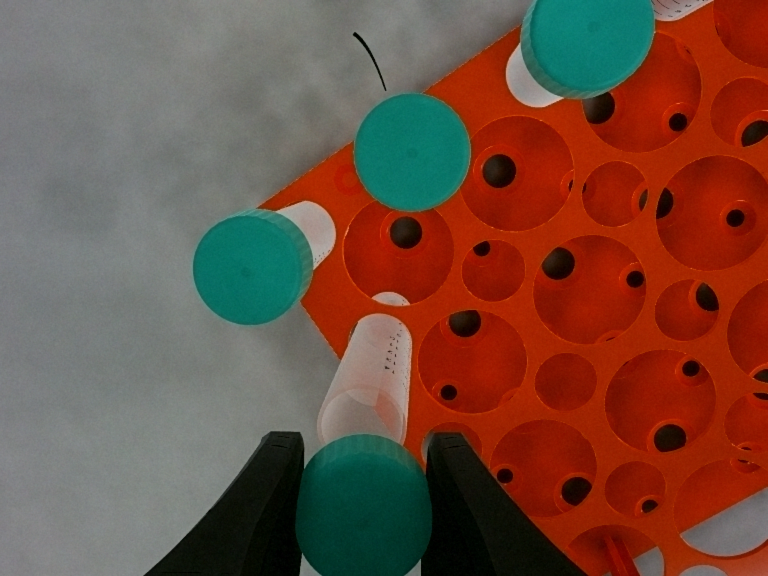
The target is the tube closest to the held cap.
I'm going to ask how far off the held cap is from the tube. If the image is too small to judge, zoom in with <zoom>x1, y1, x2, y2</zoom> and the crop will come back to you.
<zoom>240, 266, 550, 576</zoom>
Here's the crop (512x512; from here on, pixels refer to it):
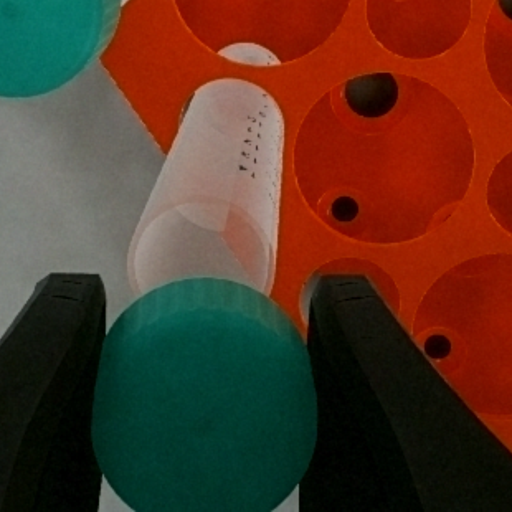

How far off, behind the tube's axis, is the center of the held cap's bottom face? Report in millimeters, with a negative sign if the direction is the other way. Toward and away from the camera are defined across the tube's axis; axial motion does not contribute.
3.3

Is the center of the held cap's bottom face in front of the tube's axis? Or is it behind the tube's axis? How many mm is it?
3.3 mm behind

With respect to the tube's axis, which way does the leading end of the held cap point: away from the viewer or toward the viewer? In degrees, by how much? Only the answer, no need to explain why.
9° away

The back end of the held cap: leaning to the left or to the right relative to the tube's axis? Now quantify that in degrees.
5° right

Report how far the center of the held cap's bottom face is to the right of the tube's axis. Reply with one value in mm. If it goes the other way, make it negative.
3.2

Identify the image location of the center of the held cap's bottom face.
(203, 384)

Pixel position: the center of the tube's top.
(200, 267)

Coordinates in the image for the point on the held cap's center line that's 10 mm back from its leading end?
(204, 423)

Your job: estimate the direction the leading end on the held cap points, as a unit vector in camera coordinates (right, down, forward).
[-0.04, -0.04, 1.00]

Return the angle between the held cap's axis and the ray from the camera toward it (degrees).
19

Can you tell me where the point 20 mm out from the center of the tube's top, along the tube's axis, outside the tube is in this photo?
(179, 344)

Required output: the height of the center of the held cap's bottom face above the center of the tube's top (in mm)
20.1

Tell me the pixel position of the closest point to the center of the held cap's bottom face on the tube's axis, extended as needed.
(178, 345)

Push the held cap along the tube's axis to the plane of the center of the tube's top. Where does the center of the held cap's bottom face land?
(221, 300)

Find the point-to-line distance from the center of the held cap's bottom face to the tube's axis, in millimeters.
4.6
